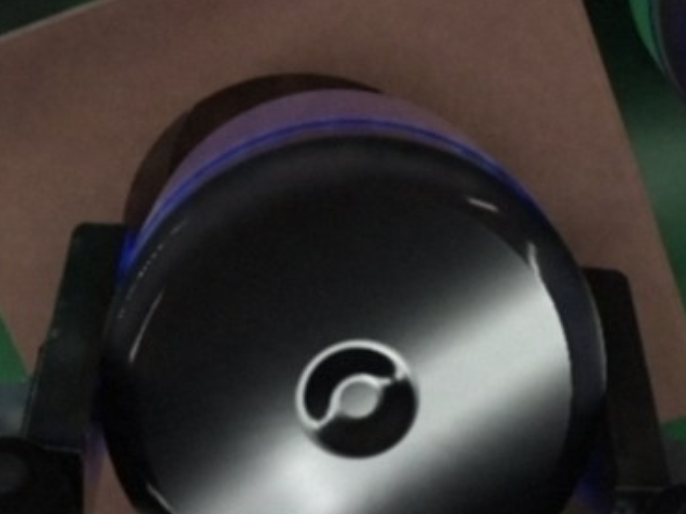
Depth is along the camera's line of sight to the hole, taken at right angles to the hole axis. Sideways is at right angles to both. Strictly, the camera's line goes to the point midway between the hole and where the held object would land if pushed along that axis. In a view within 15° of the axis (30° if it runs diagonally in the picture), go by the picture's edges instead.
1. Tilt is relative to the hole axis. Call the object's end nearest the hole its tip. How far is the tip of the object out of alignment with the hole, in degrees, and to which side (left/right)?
6 degrees, left
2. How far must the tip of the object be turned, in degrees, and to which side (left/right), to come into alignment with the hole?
6 degrees, right
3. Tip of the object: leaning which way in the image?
Left
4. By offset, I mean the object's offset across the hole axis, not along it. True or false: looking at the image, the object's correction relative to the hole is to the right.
False
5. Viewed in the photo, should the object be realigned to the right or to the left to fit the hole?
Left
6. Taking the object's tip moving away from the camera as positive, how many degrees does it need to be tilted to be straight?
-8°
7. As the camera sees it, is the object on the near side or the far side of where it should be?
the near side
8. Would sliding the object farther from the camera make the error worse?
No
